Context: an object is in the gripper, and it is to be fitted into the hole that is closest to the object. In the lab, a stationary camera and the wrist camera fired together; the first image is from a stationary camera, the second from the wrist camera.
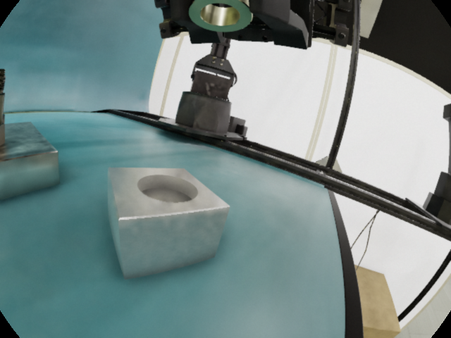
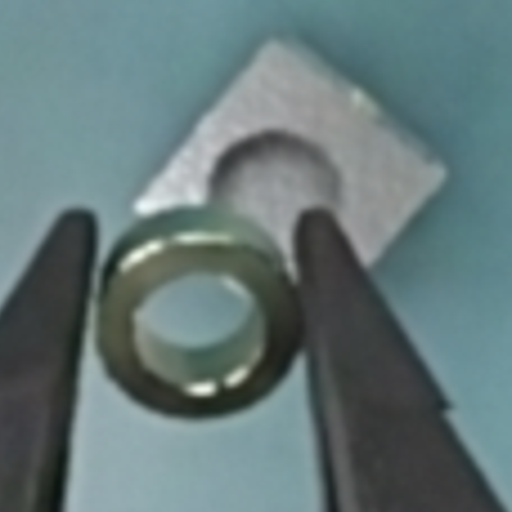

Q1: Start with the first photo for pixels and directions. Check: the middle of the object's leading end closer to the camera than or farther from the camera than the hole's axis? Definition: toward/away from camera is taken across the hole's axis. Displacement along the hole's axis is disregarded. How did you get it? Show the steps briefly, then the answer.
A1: The first photo: leading end at x=220, y=15, hole at x=167, y=186
The second photo: leading end at x=194, y=293, hole at x=273, y=197
Let g be the gap along the axis, d the offset away from the first photo's camera, and s the offset to the right in the first photo
s ≈ 4.0 mm
In the first photo it looks 65.0 mm out along the axis: 0.91 g + 0.42 d - 0.01 s = 65.0
In the second photo it looks 14.4 mm out along the axis: 0.23 g + 0.78 d + 0.59 s = 14.4
Solving: g = 74.5 mm, d = -6.5 mm
So: closer
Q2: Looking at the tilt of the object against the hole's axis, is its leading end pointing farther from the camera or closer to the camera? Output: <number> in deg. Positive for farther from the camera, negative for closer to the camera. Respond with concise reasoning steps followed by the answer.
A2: If it were straight, the object would be seen about 120° from end-on
It's seen about 129° from end-on
Its tail end leans 129 - 120 = 9° farther from the camera, so its leading end points closer to the camera
So: -9
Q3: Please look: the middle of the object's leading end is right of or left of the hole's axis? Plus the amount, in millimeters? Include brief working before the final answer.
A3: Leading end at x=220, y=15, hole at x=167, y=186
Gap along the axis ≈ 74.3 mm
Pushed straight in, it lands at x=176, y=194
Its miss has a component of 9.4 px right
Scale that way ≈ 2.33 px/mm
Offset = 9.4 / 2.33 = 4.0 mm
So: right, 4.0 mm
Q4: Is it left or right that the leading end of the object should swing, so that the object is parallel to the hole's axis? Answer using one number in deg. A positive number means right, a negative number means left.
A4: -6
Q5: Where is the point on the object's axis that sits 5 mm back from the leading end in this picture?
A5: x=221, y=7
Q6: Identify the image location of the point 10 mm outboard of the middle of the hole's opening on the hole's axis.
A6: x=171, y=165
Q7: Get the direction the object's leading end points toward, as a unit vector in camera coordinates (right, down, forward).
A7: [-0.10, 0.98, 0.14]
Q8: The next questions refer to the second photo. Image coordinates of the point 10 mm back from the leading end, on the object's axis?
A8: x=198, y=326
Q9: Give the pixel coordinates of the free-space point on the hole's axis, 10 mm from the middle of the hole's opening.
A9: x=270, y=209
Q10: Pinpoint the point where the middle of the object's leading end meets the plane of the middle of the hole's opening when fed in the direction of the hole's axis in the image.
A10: x=241, y=178
